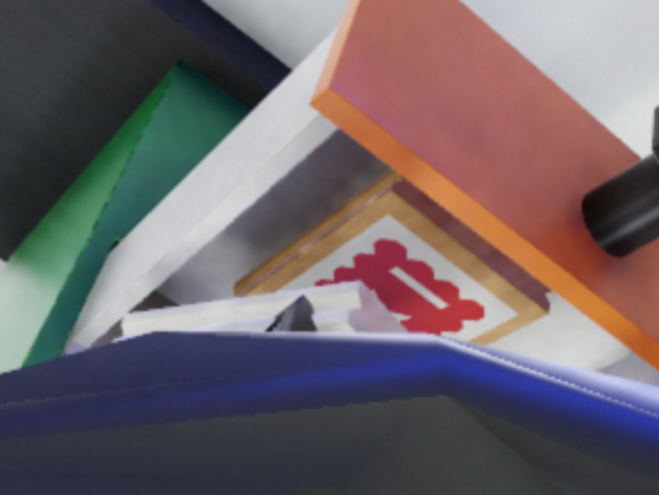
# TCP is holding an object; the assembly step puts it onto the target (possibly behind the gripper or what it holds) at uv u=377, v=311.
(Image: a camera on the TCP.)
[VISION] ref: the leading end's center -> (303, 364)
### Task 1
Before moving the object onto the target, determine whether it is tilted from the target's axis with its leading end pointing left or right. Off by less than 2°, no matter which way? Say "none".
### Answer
Right

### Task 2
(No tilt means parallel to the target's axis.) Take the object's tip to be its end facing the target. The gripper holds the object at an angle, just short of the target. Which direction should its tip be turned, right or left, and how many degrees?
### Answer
Left, 3 degrees

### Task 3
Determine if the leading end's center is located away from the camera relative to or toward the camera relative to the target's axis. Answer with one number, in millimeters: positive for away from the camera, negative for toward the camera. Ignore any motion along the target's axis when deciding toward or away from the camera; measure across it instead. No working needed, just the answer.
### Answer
-8.8

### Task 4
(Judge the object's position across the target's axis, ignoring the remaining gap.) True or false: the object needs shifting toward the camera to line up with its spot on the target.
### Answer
False

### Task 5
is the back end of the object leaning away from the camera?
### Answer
yes

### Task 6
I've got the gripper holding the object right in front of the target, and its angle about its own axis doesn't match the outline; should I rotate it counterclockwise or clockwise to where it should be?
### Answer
Rotate it 17° counterclockwise.

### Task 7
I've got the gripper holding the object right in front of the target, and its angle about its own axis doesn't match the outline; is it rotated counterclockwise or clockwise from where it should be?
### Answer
It's rotated 17° clockwise from where it should be.
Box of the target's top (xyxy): [221, 188, 550, 405]
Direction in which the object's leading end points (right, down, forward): [0.30, -0.82, 0.48]
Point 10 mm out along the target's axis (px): (364, 362)
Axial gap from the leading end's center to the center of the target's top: 19.5 mm
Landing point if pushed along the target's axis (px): (335, 260)
